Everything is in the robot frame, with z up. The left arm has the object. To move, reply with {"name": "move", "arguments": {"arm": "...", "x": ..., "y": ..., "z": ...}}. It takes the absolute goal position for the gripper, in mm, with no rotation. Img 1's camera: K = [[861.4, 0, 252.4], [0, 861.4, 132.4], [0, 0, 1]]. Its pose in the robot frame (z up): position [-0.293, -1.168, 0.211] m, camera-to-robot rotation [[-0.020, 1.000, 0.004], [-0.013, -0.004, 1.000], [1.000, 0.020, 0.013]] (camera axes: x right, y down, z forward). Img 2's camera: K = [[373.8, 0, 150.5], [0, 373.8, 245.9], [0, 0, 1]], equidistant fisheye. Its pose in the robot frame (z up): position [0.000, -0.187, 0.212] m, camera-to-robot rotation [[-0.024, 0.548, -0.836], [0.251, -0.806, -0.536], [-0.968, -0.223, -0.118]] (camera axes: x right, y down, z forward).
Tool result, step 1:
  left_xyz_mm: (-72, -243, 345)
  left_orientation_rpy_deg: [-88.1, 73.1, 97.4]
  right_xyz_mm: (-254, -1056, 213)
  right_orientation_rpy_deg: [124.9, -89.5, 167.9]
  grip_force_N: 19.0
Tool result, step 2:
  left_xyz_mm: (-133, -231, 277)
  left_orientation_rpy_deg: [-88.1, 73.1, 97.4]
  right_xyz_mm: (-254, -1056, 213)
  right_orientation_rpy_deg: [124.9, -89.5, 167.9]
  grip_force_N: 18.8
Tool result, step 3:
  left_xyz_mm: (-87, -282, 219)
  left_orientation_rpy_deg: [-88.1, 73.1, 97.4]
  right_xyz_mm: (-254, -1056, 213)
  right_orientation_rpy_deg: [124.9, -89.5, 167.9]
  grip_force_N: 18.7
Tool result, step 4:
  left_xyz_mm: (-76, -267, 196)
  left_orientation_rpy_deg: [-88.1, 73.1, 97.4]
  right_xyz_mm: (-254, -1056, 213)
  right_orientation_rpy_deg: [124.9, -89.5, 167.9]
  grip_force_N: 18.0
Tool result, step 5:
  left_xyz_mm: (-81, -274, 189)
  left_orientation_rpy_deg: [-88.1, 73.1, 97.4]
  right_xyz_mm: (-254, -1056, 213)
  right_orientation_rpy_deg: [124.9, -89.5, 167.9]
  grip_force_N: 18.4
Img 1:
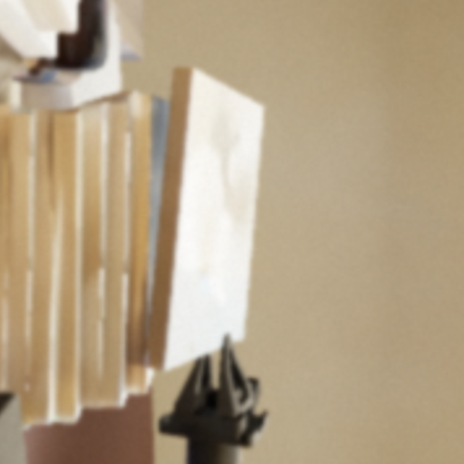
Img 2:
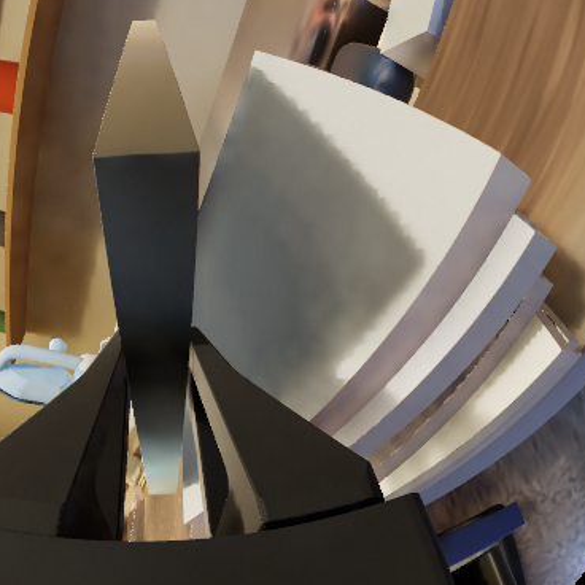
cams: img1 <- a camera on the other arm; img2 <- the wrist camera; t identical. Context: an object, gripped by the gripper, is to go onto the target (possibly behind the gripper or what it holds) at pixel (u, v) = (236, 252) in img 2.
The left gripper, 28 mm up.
{"name": "move", "arguments": {"arm": "left", "x": -81, "y": -274, "z": 217}}
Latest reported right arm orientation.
[124.9, -89.5, 167.9]
